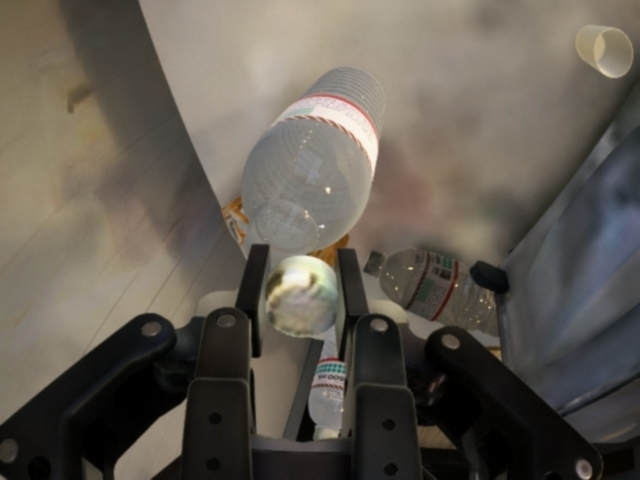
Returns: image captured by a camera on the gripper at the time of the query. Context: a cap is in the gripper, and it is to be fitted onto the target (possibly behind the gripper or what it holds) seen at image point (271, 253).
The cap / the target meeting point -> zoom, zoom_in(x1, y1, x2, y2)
zoom_in(150, 160, 390, 400)
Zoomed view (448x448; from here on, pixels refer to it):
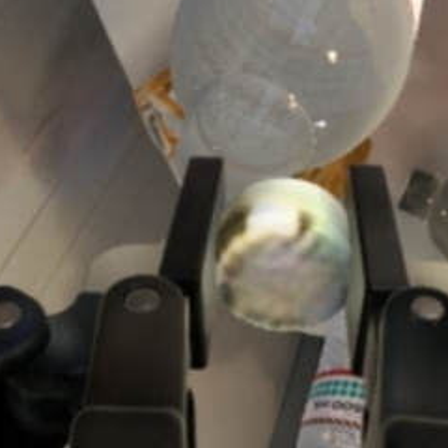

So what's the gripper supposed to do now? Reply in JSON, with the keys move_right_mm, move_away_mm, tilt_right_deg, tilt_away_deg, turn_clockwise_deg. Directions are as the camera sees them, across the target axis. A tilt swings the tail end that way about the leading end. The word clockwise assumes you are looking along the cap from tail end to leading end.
{"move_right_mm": -15.7, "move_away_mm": -2.6, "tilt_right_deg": -7, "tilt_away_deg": 23, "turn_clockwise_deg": 0}

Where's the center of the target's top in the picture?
(227, 173)

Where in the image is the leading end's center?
(284, 238)

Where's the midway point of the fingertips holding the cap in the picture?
(286, 198)

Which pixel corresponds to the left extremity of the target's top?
(173, 150)

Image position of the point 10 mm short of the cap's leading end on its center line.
(283, 267)

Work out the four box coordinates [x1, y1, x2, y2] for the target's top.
[173, 128, 284, 213]

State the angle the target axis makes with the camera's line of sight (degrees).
50 deg

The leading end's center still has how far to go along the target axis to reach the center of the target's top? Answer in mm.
7.7 mm

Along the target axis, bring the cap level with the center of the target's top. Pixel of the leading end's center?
(294, 210)
